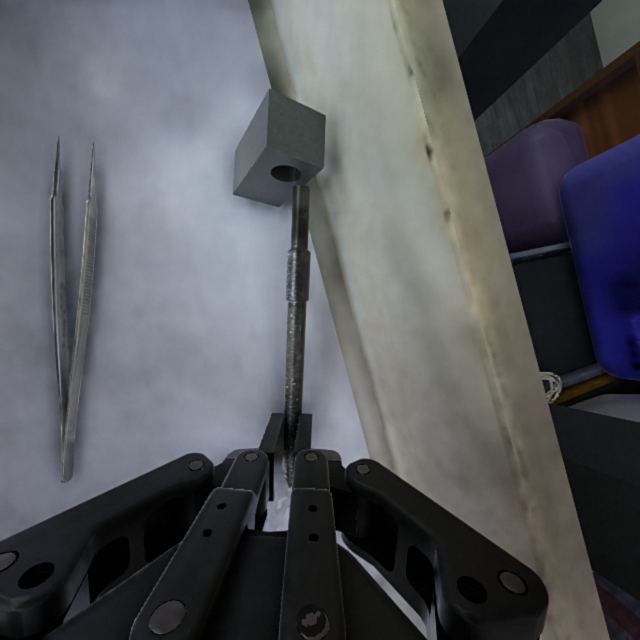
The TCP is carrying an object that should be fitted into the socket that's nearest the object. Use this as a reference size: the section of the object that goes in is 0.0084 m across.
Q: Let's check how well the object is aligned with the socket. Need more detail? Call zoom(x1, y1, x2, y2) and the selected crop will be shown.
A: zoom(250, 140, 360, 250)
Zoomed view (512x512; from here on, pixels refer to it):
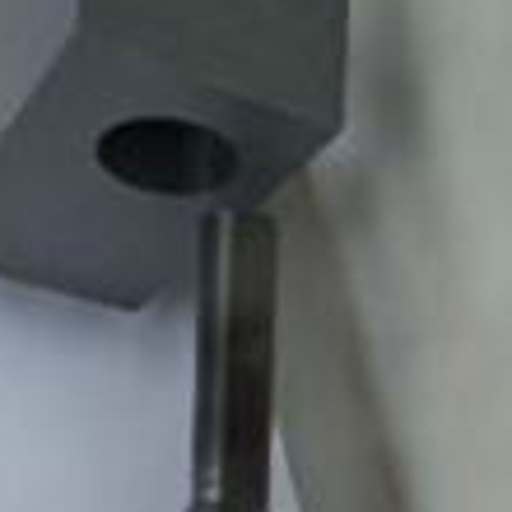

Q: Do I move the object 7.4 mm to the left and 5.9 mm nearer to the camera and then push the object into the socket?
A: Not yet. Tilt the object's back end 8° nearer to the camera, pivoting on its leading end. Then make that move, and slide it straight in.

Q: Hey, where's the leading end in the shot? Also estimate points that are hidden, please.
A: (240, 222)

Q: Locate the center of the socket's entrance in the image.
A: (168, 158)

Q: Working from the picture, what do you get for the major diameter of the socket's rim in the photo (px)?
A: 145 px

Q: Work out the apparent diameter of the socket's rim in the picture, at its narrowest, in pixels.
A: 76 px

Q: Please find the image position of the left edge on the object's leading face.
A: (199, 219)

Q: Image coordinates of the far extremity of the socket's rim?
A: (168, 194)

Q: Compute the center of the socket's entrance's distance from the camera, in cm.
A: 15.6 cm

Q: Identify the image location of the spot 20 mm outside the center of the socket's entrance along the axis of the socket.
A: (159, 357)

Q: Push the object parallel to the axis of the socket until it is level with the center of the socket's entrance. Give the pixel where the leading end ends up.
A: (241, 195)
